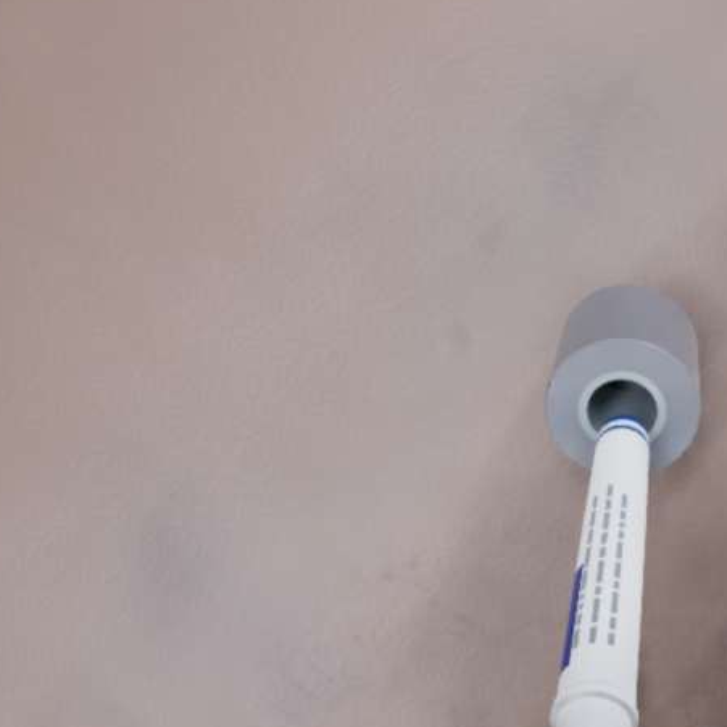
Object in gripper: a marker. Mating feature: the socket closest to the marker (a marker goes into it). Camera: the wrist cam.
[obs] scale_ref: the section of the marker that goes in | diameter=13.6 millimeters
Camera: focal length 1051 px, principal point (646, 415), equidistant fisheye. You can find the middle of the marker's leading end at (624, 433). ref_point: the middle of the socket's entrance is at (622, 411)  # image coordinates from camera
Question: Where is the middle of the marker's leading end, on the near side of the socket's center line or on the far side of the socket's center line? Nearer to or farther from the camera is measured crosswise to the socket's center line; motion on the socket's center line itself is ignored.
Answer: Far side

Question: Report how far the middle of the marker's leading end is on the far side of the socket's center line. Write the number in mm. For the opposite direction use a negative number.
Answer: 6

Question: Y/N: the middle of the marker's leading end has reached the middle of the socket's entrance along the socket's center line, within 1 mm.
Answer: Yes
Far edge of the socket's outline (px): (619, 442)
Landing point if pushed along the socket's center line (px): (624, 433)
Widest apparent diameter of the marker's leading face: 44 px
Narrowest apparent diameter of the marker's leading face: 39 px

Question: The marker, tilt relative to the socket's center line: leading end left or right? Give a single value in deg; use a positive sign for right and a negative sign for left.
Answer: 0.4
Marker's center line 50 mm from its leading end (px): (612, 539)
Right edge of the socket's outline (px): (657, 414)

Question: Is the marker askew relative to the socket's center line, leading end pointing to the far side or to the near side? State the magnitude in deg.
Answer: Far side, 0.4°
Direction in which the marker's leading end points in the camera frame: [0.03, -0.45, 0.89]
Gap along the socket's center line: 0 mm
